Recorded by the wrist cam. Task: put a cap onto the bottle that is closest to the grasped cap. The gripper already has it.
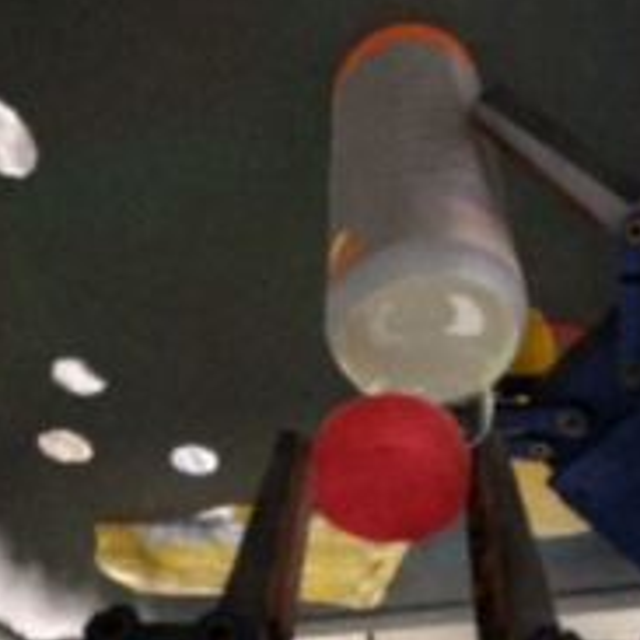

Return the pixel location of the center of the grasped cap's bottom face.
(390, 445)
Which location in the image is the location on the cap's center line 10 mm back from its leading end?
(389, 474)
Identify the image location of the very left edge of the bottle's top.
(378, 427)
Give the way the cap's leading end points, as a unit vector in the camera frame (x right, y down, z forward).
[0.06, -0.73, 0.68]
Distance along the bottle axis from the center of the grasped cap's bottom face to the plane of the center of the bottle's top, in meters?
0.0102 m
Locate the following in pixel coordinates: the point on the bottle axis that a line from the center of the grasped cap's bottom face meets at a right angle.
(437, 454)
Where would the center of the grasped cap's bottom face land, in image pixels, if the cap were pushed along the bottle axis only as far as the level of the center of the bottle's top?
(389, 414)
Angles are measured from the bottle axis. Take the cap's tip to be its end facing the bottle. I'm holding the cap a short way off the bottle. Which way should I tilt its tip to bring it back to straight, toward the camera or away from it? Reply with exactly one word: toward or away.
toward
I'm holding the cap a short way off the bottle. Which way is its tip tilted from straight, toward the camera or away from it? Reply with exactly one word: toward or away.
away
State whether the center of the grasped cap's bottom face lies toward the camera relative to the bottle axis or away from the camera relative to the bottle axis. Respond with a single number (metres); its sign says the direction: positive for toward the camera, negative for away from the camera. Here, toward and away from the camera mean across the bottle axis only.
0.0049
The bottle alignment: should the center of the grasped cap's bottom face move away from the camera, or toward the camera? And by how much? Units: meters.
Away, 0.0049 m
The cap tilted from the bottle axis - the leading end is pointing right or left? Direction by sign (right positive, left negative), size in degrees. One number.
2
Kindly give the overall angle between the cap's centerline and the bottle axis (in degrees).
8°
